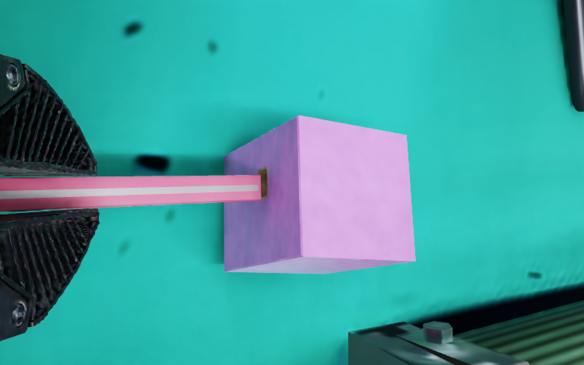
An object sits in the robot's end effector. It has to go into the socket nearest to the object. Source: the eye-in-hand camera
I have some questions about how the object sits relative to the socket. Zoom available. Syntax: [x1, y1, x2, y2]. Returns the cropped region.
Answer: [170, 100, 310, 240]
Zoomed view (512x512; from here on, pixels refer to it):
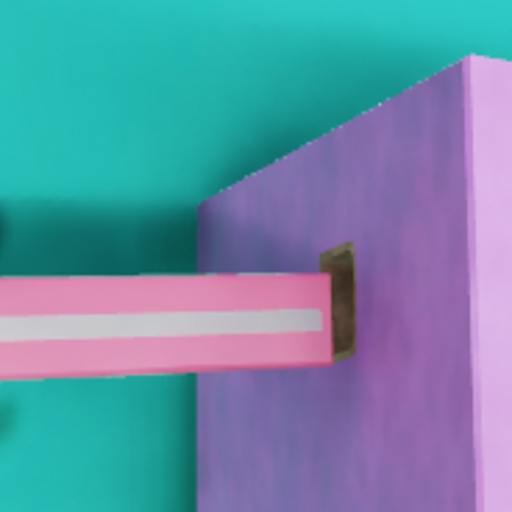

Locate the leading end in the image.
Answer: (318, 320)

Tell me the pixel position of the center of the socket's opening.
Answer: (338, 303)

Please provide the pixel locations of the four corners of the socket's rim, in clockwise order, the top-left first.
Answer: (321, 261), (353, 247), (354, 347), (323, 359)

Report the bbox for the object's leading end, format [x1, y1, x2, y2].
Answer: [300, 272, 336, 366]

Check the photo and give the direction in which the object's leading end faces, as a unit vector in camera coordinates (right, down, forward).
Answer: [0.75, -0.02, 0.66]

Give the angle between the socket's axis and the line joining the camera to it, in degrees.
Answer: 61°

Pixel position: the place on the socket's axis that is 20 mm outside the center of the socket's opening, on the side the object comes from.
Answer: (179, 286)

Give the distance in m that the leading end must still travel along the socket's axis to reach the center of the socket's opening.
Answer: 0.0049 m

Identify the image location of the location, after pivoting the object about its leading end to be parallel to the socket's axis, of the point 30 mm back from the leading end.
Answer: (67, 293)

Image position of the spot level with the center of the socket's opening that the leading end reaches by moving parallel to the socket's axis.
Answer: (356, 324)

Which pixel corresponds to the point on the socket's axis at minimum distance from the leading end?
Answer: (300, 299)

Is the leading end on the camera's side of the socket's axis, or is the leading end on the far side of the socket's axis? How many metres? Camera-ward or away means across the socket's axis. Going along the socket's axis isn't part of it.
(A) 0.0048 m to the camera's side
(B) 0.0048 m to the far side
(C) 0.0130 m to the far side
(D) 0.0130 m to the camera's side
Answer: A

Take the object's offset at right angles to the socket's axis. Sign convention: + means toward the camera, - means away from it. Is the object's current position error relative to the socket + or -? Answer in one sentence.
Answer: The error is +.

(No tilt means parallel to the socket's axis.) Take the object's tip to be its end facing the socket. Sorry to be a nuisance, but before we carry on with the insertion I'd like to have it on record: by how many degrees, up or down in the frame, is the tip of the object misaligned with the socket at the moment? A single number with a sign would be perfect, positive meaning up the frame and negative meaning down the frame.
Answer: +6°

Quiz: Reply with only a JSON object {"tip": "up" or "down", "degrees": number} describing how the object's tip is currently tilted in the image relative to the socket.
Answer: {"tip": "up", "degrees": 6}

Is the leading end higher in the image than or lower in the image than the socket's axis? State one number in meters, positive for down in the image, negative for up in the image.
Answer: 0.0021

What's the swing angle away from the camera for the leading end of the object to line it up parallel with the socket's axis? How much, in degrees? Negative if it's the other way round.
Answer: -10

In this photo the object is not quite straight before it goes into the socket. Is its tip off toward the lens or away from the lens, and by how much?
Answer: Away from the lens, 10°
